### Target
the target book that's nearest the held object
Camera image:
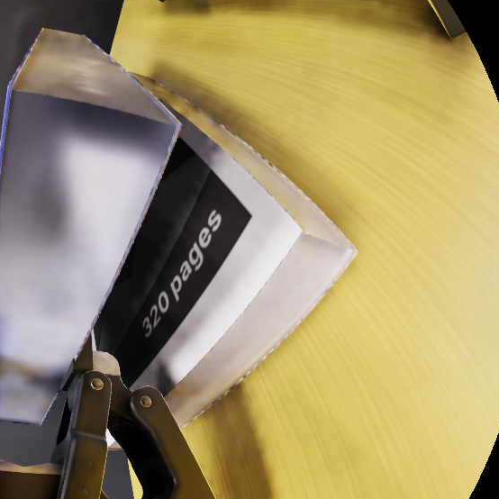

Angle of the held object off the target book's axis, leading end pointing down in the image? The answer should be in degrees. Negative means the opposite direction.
0
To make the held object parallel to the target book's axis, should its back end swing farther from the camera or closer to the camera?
closer
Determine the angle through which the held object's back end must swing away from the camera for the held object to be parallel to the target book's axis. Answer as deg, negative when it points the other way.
-3
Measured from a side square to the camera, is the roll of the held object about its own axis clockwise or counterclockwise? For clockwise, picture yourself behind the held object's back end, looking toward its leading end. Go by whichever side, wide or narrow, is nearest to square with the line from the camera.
clockwise
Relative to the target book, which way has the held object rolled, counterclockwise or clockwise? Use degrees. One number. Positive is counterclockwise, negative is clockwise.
-2
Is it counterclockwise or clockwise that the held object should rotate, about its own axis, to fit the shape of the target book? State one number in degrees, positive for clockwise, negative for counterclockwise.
-2
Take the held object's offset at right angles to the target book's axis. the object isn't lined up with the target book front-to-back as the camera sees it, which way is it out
forward, toward the camera
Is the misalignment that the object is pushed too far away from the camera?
No
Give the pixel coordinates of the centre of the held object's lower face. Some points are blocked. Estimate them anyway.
(70, 180)
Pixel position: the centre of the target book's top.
(115, 212)
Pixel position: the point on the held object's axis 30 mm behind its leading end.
(22, 172)
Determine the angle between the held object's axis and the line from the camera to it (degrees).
82°
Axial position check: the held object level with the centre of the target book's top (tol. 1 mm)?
no
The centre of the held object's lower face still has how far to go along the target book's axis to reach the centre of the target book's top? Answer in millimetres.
37 mm
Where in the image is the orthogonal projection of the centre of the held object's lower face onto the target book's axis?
(62, 203)
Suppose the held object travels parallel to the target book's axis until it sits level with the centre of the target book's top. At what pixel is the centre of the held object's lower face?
(125, 191)
